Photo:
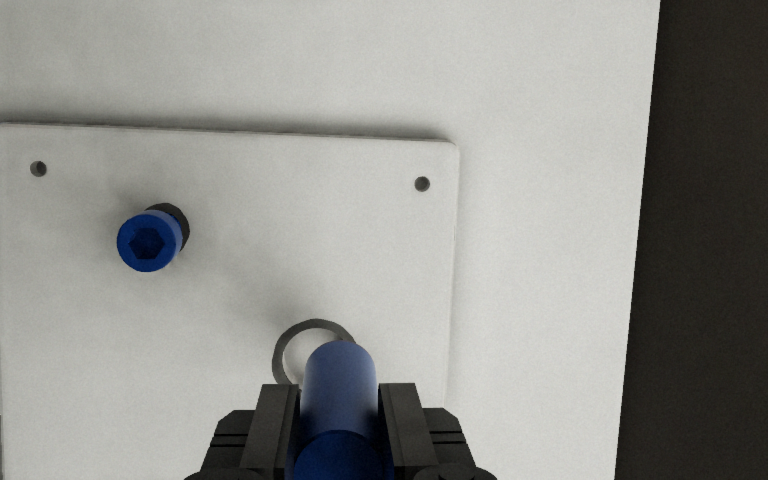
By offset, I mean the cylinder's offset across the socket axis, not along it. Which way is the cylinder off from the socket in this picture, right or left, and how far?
Right, 5.6 mm
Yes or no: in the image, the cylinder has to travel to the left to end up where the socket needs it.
Yes
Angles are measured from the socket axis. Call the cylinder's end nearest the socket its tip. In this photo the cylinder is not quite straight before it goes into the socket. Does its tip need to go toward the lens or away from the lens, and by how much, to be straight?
Away from the lens, 2°
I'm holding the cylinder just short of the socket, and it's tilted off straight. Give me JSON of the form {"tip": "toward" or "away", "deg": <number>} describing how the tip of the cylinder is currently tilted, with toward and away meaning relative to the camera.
{"tip": "toward", "deg": 2}
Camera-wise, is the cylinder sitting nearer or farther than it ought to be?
nearer
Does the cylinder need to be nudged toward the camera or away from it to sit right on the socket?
Away from it
